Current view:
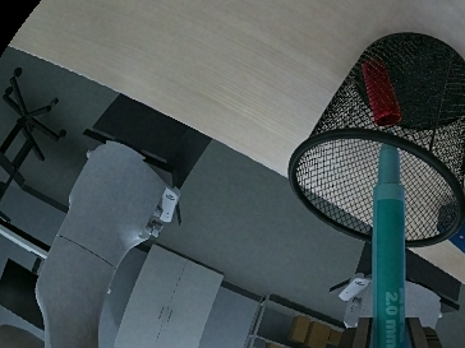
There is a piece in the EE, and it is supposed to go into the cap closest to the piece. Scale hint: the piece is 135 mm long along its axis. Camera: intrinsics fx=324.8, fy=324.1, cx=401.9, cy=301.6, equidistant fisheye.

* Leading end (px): [389, 130]
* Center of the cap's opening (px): [388, 120]
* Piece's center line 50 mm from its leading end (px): [388, 215]
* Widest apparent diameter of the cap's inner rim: 24 px
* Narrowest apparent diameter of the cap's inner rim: 10 px
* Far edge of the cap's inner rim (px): [389, 124]
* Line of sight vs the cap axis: 64°
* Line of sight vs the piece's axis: 58°
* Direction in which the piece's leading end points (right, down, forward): [-0.01, -1.00, 0.03]
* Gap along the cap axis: 11.1 mm
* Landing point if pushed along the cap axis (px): [384, 114]
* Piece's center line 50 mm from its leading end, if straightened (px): [411, 215]
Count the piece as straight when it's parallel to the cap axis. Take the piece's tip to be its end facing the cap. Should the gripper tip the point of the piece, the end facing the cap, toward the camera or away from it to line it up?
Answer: Toward the camera
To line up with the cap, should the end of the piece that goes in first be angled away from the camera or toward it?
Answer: toward
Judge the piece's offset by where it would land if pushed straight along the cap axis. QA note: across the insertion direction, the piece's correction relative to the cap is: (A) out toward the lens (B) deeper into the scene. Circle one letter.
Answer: B
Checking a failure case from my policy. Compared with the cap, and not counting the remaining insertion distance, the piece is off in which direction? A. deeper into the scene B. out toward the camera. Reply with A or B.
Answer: B
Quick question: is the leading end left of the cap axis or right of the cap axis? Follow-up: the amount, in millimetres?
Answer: Left, 1.1 mm
